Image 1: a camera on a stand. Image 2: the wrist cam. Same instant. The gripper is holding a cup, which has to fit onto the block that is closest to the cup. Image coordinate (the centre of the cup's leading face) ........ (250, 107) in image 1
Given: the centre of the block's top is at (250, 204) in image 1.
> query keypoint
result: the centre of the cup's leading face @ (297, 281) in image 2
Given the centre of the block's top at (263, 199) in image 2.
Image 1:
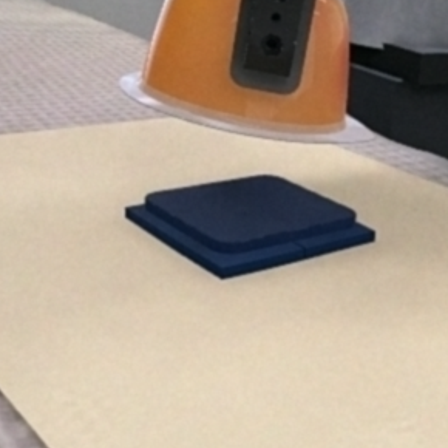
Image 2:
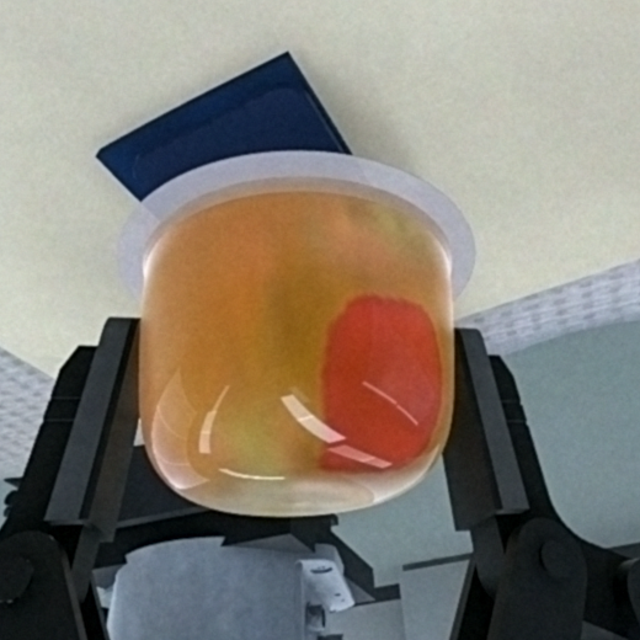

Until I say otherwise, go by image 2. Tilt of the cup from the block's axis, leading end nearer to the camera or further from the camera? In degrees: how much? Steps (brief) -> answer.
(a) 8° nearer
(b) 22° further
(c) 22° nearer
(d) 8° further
Leading end at (297, 281)
30 mm back along its center line: (295, 402)
If it were straight, that would be at (296, 392)
The difference has a component of 10.7 px further from the camera
At about 2.43 px/mm, that's 10.7 / 2.43 = 4.4 mm
Its back end leans asin(4.4 / 30) = 8° that way, so its leading end points nearer to the camera
Answer: a
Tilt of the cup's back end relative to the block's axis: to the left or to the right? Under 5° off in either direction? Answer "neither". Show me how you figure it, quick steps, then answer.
Leading end at (297, 281)
30 mm back along its center line: (295, 402)
If it were straight, that would be at (296, 392)
The difference has a component of 0.9 px to the right
At about 4.73 px/mm, that's 0.9 / 4.73 = 0.2 mm
Its back end leans asin(0.2 / 30) = 0° that way
Answer: neither
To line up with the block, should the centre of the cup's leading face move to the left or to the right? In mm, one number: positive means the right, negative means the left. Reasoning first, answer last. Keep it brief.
Leading end at (297, 281), block at (263, 199)
Gap along the axis ≈ 32.9 mm
Pushed straight on, it lands at (297, 199)
Its miss has a component of 34.6 px to the right
Scale that way ≈ 3.25 px/mm
Offset = 34.6 / 3.25 = 10.6 mm
Answer: -10.6
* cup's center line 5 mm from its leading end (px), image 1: (252, 94)
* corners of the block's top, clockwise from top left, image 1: (135, 194), (271, 172), (366, 214), (223, 245)
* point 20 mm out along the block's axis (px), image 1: (252, 150)
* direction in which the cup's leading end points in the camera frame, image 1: [-0.22, 0.91, 0.35]
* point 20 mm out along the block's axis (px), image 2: (258, 246)
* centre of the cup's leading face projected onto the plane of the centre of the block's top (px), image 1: (247, 194)
